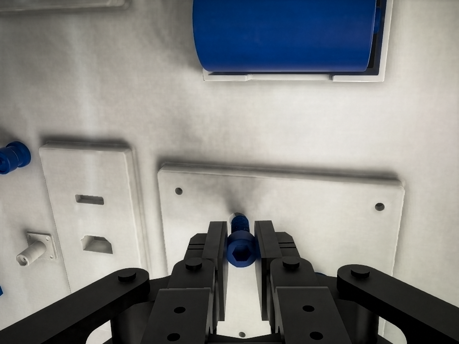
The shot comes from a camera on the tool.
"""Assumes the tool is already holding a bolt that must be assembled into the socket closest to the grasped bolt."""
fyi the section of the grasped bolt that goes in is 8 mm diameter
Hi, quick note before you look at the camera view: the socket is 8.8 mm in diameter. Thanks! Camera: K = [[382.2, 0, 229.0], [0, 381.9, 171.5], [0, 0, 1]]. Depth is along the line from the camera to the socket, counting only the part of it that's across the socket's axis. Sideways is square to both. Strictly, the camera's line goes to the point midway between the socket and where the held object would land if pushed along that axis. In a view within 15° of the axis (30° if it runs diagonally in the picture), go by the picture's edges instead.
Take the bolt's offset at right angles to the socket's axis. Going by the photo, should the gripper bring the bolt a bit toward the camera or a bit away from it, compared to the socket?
A bit away from the camera, 2.4 mm.
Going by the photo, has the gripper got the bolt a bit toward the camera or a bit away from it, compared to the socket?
A bit toward the camera, 2.4 mm.
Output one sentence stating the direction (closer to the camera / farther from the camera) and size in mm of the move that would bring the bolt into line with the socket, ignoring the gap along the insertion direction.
Move it 2.4 mm farther from the camera.
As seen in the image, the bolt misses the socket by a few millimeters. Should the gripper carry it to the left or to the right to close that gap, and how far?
To the left, 1.2 mm
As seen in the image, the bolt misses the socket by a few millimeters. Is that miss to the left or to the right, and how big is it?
To the right, 1.2 mm
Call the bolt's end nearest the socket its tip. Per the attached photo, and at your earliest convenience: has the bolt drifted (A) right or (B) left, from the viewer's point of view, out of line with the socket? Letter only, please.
A
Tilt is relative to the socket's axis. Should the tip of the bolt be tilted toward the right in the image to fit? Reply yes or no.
yes
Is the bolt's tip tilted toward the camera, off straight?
No.
